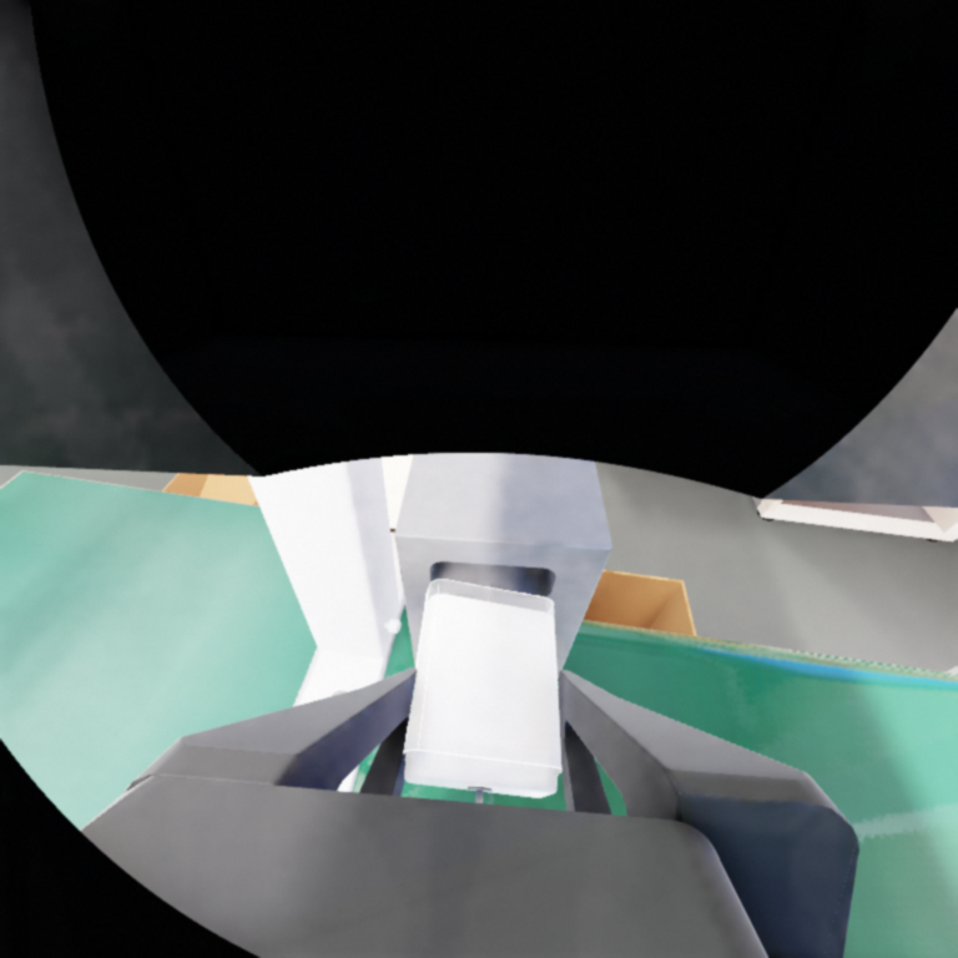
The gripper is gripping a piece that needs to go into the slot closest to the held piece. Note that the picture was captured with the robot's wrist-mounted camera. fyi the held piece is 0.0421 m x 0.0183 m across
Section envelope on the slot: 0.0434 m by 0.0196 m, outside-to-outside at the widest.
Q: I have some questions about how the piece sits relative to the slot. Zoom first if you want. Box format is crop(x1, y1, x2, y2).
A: crop(320, 530, 640, 850)
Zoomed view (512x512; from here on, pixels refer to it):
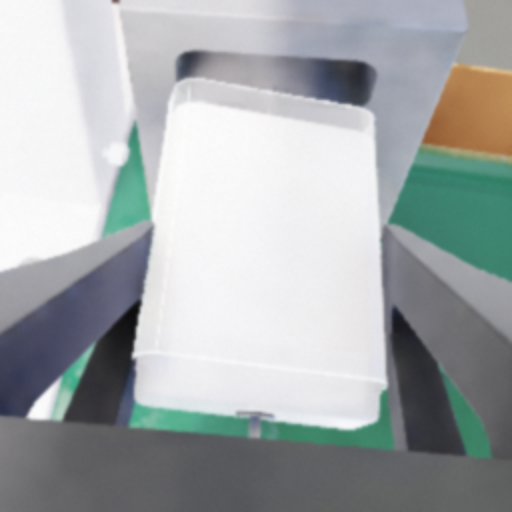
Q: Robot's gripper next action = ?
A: Tilt the piece's back end 3.3° closer to the camera, pivoting on its leading end. Twist it 12.1° counterclockwise, as seen from its back end. Shift the piece 2 mm farther from the camera. Then push it straight in.
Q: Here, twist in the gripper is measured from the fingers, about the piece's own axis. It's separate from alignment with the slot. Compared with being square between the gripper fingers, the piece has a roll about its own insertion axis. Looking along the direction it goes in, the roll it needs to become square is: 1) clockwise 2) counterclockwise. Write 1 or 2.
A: 2
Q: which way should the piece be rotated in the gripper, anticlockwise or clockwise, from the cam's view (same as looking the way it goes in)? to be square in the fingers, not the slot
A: anticlockwise
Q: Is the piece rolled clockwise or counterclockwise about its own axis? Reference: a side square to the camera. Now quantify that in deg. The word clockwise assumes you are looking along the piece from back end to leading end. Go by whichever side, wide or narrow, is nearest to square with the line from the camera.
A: Clockwise, 13.7°
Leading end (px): (272, 86)
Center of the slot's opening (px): (274, 81)
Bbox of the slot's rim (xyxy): [175, 50, 377, 109]
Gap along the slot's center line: 2 mm
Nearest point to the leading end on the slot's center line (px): (274, 90)
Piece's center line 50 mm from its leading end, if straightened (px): (262, 352)
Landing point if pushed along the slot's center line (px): (272, 77)
